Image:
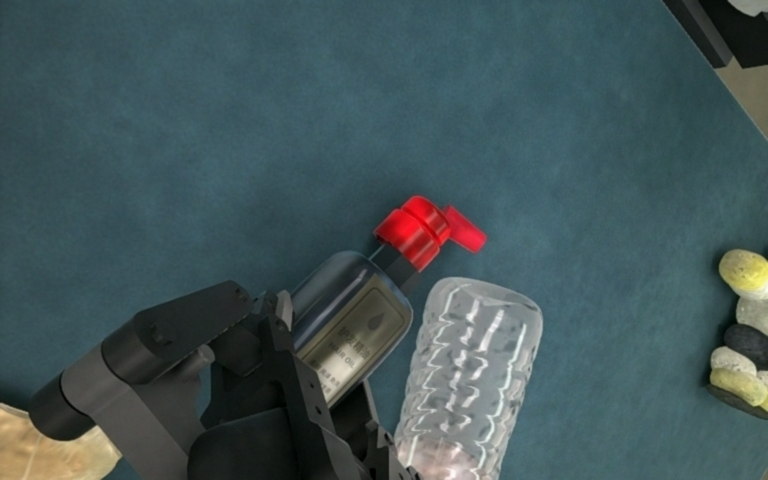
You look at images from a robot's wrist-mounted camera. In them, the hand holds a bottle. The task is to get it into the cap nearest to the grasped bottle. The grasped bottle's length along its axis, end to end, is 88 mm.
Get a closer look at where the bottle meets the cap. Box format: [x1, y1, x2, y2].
[310, 200, 520, 410]
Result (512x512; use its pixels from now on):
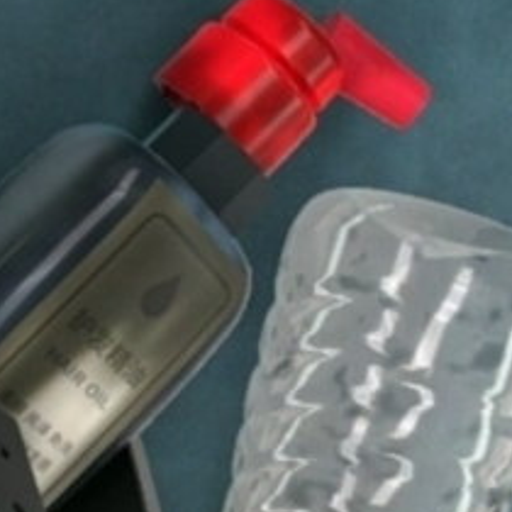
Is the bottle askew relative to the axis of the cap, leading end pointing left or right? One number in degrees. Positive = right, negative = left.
1
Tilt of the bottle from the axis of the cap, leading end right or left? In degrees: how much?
right, 1°
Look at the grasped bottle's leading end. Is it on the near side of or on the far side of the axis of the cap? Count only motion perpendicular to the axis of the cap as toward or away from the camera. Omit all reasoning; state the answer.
near side
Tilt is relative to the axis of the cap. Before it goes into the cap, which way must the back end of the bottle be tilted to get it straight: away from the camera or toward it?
The back end must be tilted 4° away from the camera.
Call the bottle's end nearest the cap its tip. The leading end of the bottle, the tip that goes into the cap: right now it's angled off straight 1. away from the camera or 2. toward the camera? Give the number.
1
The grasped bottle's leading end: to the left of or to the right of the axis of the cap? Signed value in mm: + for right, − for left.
5.7
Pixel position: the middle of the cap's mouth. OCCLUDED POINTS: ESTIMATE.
(207, 129)
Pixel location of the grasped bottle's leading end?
(226, 150)
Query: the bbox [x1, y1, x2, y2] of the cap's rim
[160, 82, 255, 175]
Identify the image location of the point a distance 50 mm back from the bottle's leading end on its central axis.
(41, 338)
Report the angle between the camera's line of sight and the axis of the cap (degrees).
82°
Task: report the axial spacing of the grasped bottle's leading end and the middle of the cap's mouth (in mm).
1.9 mm
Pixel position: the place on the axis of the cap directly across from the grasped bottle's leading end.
(201, 136)
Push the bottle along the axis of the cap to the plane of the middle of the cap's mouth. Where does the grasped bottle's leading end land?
(233, 143)
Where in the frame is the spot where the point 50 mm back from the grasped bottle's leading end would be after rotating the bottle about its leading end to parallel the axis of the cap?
(45, 339)
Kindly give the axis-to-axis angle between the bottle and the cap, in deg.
4°
